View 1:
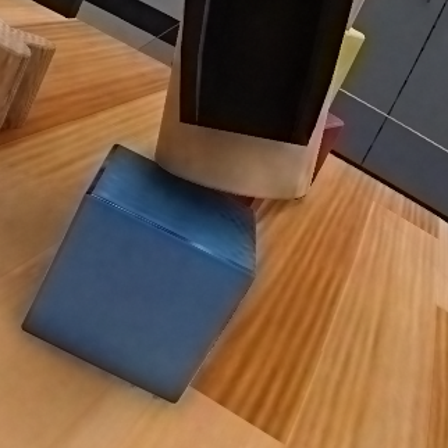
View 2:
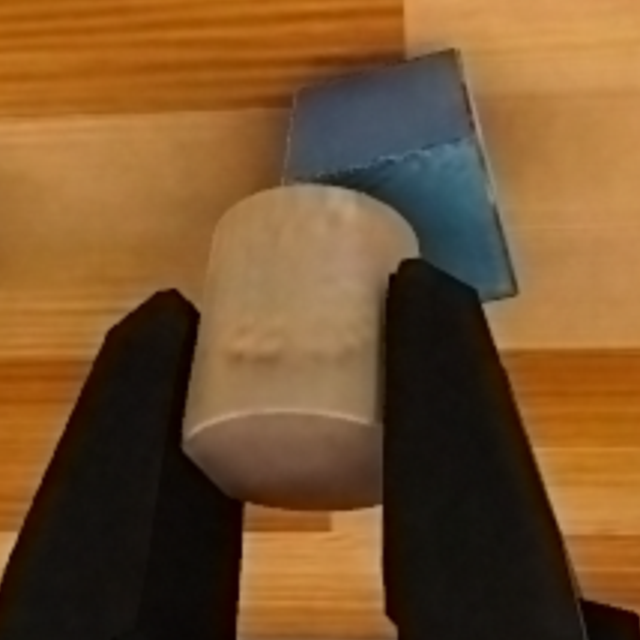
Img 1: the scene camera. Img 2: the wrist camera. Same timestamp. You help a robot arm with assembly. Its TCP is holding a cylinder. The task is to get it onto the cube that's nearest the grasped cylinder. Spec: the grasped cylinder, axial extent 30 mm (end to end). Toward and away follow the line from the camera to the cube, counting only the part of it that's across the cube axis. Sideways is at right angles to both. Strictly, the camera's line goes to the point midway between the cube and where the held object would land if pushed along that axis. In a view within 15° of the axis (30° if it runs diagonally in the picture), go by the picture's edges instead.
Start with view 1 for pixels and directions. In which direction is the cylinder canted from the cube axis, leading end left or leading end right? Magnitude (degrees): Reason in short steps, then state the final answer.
Leading end at (231,174)
10 mm back along its center line: (242,122)
If it were straight, that would be at (255,127)
The difference has a component of 13.9 px left
At about 5.53 px/mm, that's 13.9 / 5.53 = 2.5 mm
Its rear end leans asin(2.5 / 10) = 14° that way, so its leading end points right
=> Right, 14°
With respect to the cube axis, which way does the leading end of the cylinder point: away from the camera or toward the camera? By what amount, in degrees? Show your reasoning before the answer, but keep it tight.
Leading end at (231,174)
10 mm back along its center line: (242,122)
If it were straight, that would be at (255,127)
The difference has a component of 0.8 px away from the camera
At about 1.27 px/mm, that's 0.8 / 1.27 = 0.6 mm
Its rear end leans asin(0.6 / 10) = 3° that way, so its leading end points toward the camera
=> Toward, 3°
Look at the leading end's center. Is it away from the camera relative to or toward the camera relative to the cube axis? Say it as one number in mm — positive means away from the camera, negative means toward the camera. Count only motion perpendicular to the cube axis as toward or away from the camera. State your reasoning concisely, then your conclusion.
View 1: leading end at (231,174), cube at (180,202)
View 2: leading end at (315,246), cube at (404,243)
Let g be the gap along the axis, d the offset away from view 1's camera, and s the offset to the right in view 1
s ≈ 5.8 mm
In view 1 it looks 8.7 mm out along the axis: 0.94 g + 0.34 d - 0.01 s = 8.7
In view 2 it looks -12.6 mm across the axis (right is positive): -0.99 d - 0.1 s = -12.6
Solving: g = 4.9 mm, d = 12.1 mm
=> 12.1
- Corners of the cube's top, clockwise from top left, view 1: (114,140), (259,210), (258,275), (84,191)
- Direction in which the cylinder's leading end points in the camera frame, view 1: [-0.16, 0.95, 0.25]
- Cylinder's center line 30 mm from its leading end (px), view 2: (302,464)
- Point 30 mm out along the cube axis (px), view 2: (417,413)
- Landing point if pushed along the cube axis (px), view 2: (316,223)
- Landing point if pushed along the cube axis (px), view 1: (219,197)
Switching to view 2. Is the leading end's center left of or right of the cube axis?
Left
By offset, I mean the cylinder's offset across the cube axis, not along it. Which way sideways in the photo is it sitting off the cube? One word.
left
